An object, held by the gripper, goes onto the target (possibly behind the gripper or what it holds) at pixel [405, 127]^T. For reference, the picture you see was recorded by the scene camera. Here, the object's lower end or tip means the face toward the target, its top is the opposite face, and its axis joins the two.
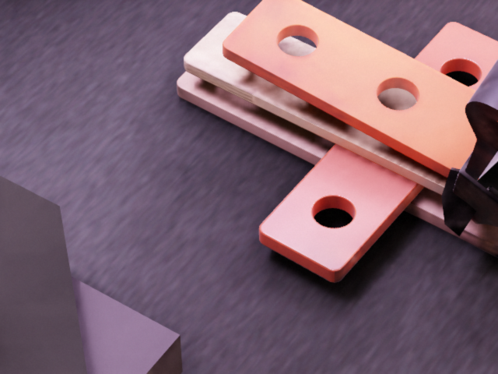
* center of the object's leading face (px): (396, 105)
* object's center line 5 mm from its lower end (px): (398, 94)
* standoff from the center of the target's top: 7.2 mm
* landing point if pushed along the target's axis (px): (395, 122)
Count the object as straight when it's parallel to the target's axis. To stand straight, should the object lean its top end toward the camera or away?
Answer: away
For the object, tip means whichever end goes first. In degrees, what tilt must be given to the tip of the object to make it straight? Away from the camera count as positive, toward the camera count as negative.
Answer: -5°
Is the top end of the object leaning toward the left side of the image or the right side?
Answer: Right side
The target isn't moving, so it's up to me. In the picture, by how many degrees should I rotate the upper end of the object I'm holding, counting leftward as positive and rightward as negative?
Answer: 2°
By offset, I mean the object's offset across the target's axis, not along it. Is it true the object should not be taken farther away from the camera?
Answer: Yes
